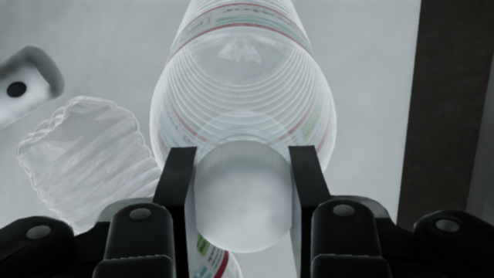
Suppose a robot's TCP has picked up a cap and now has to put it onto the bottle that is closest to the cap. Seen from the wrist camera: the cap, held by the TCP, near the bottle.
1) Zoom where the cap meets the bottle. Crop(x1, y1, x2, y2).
crop(130, 58, 350, 278)
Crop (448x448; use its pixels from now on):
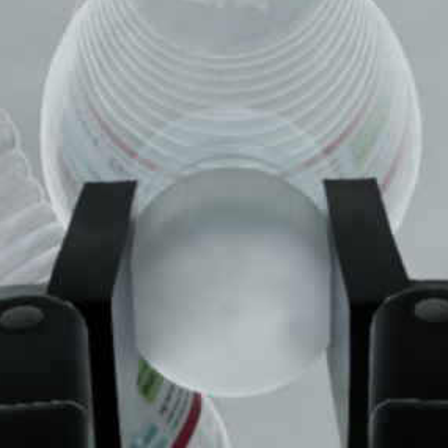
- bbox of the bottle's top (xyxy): [128, 144, 335, 328]
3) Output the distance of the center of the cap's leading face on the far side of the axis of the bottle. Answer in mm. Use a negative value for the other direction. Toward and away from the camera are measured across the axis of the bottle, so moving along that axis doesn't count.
+0.2
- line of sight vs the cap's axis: 27°
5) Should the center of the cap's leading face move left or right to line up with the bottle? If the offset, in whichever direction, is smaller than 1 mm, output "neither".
neither
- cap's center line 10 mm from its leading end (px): [231, 301]
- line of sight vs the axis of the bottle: 28°
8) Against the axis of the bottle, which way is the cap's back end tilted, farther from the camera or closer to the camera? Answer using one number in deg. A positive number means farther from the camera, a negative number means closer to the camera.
-2
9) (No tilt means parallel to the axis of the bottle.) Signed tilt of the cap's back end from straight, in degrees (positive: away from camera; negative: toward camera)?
-2°
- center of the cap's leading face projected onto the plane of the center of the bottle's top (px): [231, 241]
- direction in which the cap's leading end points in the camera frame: [0.00, -0.37, 0.93]
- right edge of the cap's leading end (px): [337, 262]
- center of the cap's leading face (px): [232, 264]
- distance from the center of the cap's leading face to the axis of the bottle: 0.2 mm
